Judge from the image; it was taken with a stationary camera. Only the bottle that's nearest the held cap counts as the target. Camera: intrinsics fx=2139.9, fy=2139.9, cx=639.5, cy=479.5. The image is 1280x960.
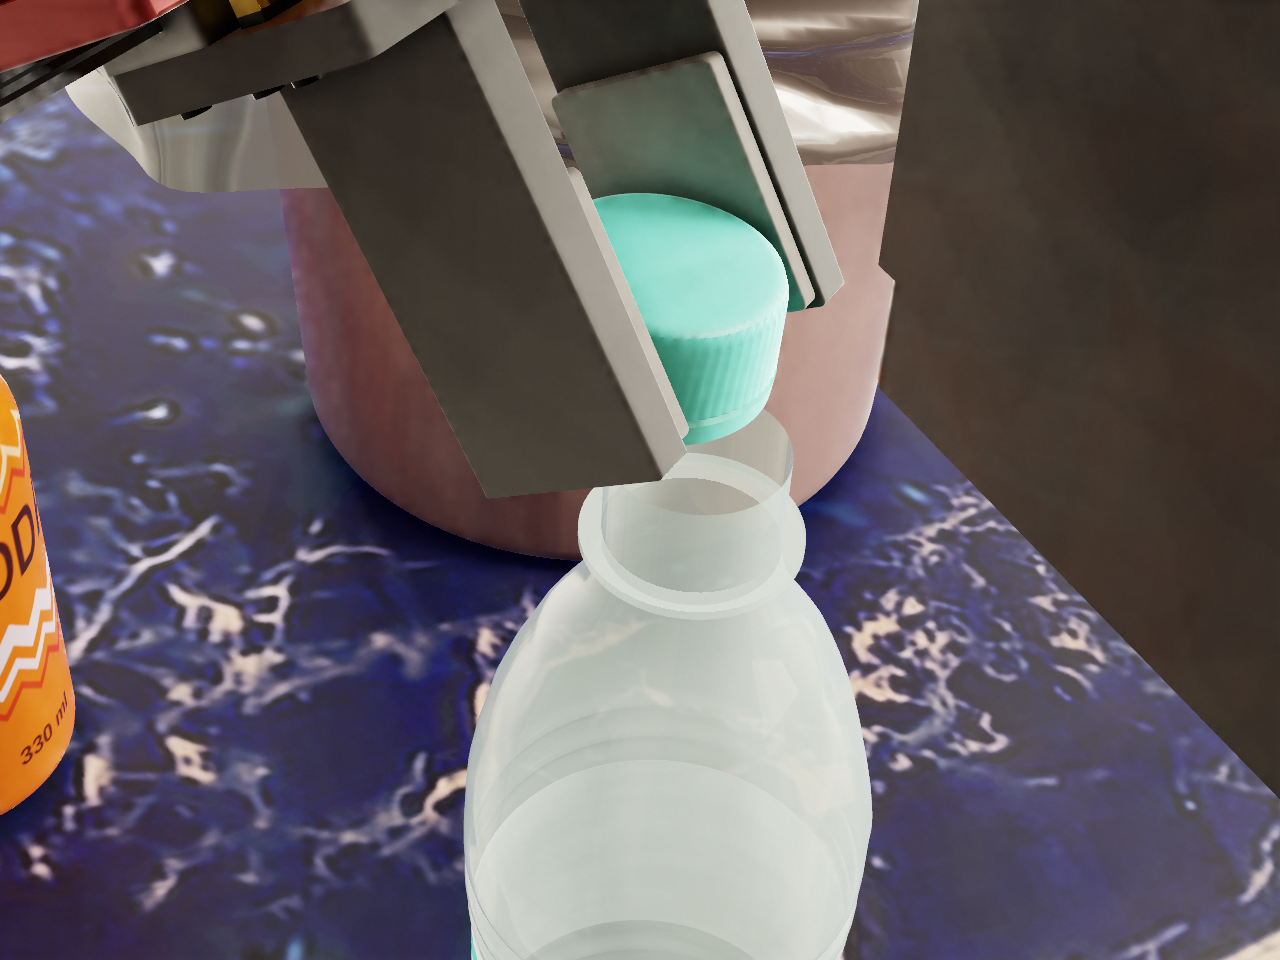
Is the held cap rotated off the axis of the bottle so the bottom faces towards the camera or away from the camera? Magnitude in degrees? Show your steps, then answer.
Bottom at [647, 363]
10 mm back along its center line: [657, 302]
If it were straight, that would be at [650, 303]
The difference has a component of 1.8 px away from the camera
At about 4.81 px/mm, that's 1.8 / 4.81 = 0.4 mm
Its top leans asin(0.4 / 10) = 2° that way, so its bottom points towards the camera
Final answer: 2° towards

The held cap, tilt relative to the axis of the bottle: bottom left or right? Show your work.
Bottom at [647, 363]
10 mm back along its center line: [657, 302]
If it were straight, that would be at [650, 303]
The difference has a component of 6.8 px right
At about 7.78 px/mm, that's 6.8 / 7.78 = 0.9 mm
Its top leans asin(0.9 / 10) = 5° that way, so its bottom points left
Final answer: Left

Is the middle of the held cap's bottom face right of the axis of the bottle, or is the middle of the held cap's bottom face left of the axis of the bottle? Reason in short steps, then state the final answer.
Bottom at [647, 363], bottle at [692, 526]
Gap along the axis ≈ 28.0 mm
Pushed straight on, it lands at [636, 517]
Its miss has a component of 56.0 px left
Scale that way ≈ 7.13 px/mm
Offset = 56.0 / 7.13 = 7.9 mm
Final answer: Left

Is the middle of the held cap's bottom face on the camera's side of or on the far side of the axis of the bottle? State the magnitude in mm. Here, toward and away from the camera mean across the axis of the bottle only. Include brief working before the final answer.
Bottom at [647, 363], bottle at [692, 526]
Gap along the axis ≈ 28.0 mm
Pushed straight on, it lands at [636, 517]
Its miss has a component of 5.1 px away from the camera
Scale that way ≈ 4.94 px/mm
Offset = 5.1 / 4.94 = 1.0 mm
Final answer: 1.0 mm to the far side
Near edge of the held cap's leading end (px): [639, 444]
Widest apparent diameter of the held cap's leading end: 254 px
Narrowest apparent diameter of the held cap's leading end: 154 px
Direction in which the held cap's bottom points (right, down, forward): [-0.14, 0.75, 0.65]
